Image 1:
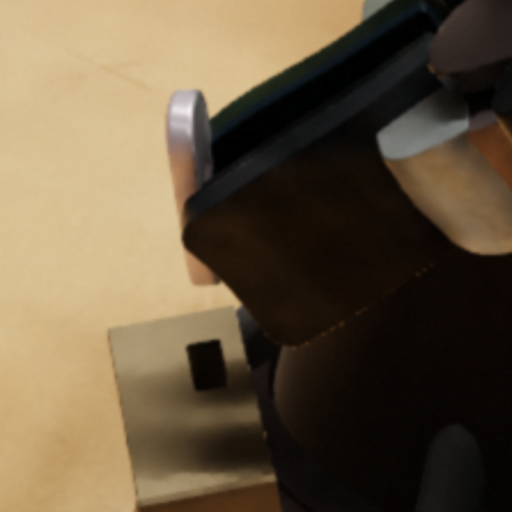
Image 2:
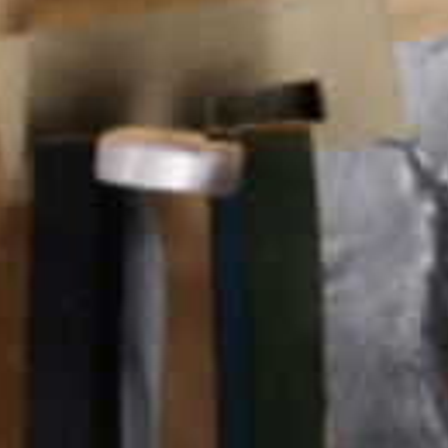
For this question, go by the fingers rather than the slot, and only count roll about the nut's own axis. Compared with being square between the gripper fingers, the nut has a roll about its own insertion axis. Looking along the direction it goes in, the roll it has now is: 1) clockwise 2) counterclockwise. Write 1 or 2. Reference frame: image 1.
1

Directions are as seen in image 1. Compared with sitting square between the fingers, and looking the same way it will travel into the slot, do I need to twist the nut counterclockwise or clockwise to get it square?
counterclockwise

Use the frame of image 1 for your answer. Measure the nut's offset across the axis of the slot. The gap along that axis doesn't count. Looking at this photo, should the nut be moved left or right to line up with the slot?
It should be moved left.

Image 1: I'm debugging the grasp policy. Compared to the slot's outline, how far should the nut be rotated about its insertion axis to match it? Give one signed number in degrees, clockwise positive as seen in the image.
-16°

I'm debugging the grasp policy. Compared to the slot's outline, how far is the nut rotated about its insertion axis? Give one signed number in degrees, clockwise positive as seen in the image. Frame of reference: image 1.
16°

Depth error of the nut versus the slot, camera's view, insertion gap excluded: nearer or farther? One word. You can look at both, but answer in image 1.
nearer
